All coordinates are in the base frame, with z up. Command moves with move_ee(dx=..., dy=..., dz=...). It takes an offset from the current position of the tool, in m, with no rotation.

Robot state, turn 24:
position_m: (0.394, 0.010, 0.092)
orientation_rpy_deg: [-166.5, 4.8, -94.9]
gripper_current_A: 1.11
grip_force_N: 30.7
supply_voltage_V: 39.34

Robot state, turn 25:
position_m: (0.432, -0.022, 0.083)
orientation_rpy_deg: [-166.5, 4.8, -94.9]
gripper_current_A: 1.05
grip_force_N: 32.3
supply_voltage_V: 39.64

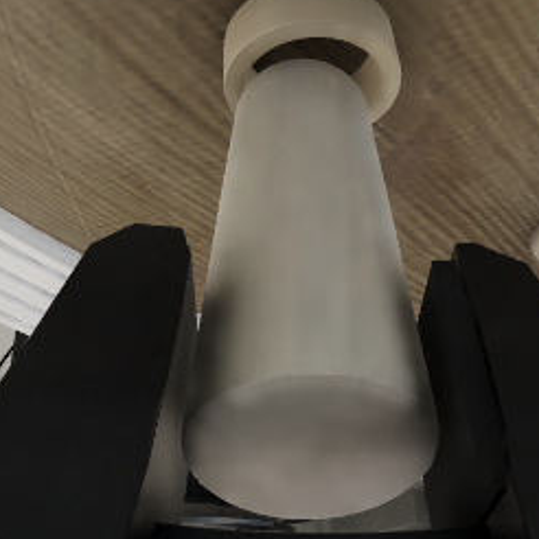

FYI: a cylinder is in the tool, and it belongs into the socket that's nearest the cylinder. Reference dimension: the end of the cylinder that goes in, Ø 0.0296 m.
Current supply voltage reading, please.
39.64 V

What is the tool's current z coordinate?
0.083

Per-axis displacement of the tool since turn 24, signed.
(0.038, -0.032, -0.009)

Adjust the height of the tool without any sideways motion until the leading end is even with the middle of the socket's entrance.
move_ee(dx=0.000, dy=0.000, dz=-0.009)

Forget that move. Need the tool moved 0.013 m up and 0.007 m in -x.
move_ee(dx=-0.007, dy=0.000, dz=0.013)
